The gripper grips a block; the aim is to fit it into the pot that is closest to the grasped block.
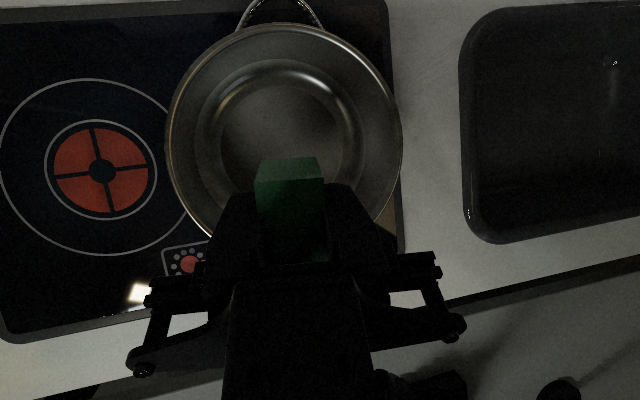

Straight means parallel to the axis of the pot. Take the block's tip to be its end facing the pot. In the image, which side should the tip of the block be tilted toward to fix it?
Left
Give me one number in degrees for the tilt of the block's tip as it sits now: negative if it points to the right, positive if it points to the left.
-6°
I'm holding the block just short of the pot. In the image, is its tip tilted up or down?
Up
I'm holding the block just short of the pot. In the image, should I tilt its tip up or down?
Down
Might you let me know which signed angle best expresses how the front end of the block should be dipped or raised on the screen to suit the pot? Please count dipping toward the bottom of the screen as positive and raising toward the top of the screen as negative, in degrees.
+9°
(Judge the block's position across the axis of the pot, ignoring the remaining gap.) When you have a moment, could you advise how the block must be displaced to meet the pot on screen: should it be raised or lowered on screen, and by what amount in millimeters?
Raised, 21 mm
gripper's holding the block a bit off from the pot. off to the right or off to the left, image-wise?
to the left
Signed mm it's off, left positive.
2 mm
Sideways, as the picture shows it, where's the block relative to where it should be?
Too far left
